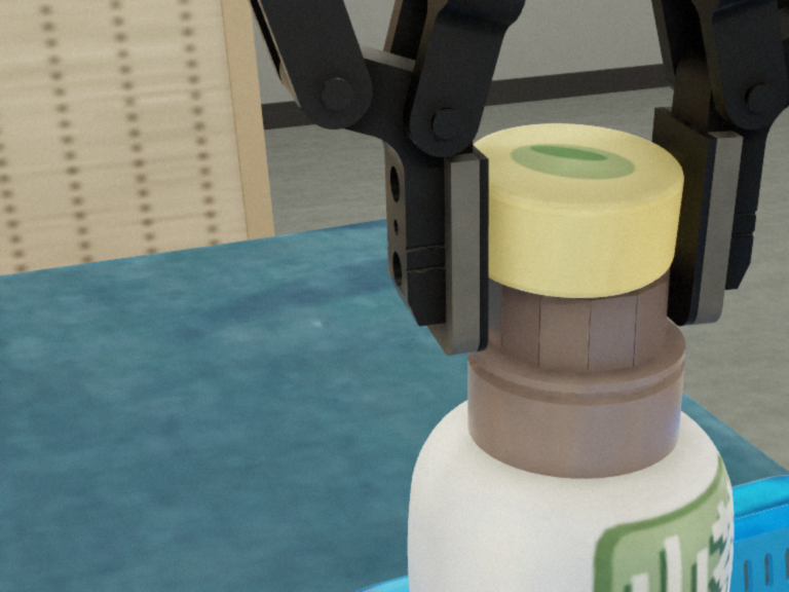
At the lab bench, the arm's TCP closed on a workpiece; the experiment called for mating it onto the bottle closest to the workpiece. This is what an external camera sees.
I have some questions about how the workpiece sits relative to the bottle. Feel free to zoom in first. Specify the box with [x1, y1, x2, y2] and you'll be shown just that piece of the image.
[360, 70, 730, 440]
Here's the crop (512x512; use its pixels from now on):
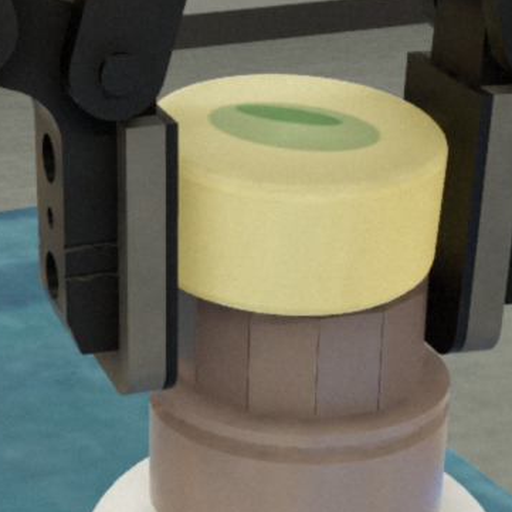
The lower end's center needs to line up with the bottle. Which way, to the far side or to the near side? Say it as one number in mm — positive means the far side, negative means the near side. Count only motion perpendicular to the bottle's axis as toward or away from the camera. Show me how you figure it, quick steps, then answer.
Lower end at (283, 248), bottle at (303, 270)
Gap along the axis ≈ 3.6 mm
Pushed straight on, it lands at (282, 273)
Its miss has a component of 3.5 px to the near side
Scale that way ≈ 2.62 px/mm
Offset = 3.5 / 2.62 = 1.3 mm
Answer: +1.3
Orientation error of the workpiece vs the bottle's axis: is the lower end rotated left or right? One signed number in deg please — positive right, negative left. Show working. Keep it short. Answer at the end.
Lower end at (283, 248)
10 mm back along its center line: (288, 181)
If it were straight, that would be at (285, 178)
The difference has a component of 3.5 px right
At about 7.55 px/mm, that's 3.5 / 7.55 = 0.5 mm
Its top leans asin(0.5 / 10) = 3° that way, so its lower end points left
Answer: -3
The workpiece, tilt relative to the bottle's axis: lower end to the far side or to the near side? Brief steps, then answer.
If it were straight, the workpiece would be seen about 70° from end-on
It's seen about 64° from end-on
Its top leans 70 - 64 = 6° to the near side, so its lower end points to the far side
Answer: Far side
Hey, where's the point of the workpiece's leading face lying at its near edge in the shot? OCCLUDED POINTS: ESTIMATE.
(278, 319)
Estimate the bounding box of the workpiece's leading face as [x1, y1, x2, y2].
[135, 187, 432, 320]
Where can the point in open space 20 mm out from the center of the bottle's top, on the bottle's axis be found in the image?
(308, 129)
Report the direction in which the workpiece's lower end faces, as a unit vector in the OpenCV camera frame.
[-0.01, 0.88, 0.48]
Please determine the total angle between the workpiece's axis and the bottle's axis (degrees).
7
